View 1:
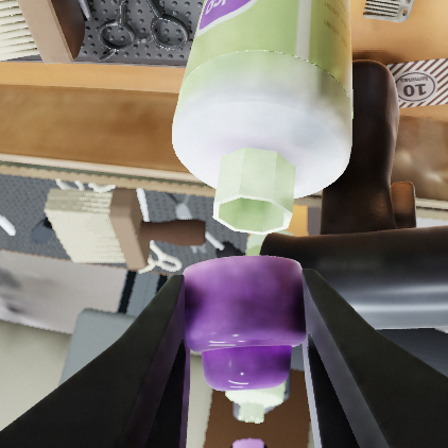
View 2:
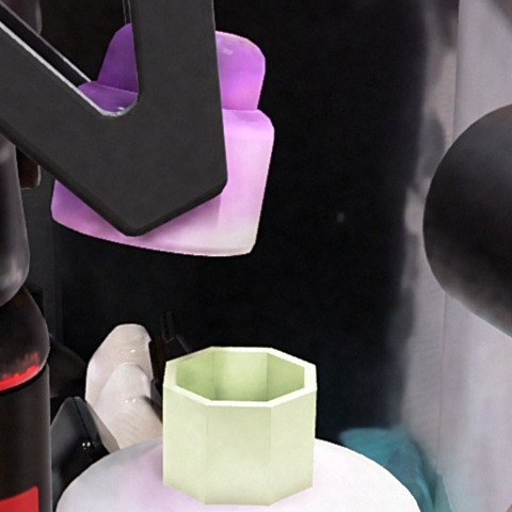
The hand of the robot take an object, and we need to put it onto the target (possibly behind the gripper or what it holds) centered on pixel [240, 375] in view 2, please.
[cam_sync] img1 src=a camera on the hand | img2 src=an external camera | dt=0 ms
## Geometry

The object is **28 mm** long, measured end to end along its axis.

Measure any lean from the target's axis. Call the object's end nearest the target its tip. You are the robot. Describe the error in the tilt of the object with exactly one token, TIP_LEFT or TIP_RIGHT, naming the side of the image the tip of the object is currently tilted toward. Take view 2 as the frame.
TIP_LEFT
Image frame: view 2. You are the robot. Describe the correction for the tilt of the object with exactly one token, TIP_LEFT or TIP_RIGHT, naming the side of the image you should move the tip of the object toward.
TIP_RIGHT
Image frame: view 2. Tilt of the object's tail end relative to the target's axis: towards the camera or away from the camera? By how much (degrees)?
11 deg away
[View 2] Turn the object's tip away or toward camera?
away
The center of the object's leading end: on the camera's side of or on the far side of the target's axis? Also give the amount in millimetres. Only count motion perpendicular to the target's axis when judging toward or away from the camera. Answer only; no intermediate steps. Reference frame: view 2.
1 mm to the camera's side
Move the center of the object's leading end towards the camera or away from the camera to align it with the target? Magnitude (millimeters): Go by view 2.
1 mm away
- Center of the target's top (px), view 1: (251, 216)
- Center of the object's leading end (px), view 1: (242, 268)
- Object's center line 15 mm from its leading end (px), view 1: (245, 333)
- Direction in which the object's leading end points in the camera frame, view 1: [-0.05, -0.92, 0.38]
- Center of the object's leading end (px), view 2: (151, 235)
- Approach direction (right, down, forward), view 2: [0.00, 0.92, 0.40]
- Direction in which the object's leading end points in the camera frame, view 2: [-0.17, 0.96, 0.21]
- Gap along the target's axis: 21 mm
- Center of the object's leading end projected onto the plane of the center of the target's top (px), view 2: (152, 376)
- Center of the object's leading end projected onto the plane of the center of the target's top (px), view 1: (252, 192)
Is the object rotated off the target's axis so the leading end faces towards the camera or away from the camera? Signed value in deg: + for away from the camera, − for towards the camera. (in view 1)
-10
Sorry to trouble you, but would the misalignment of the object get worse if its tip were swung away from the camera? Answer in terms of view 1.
No
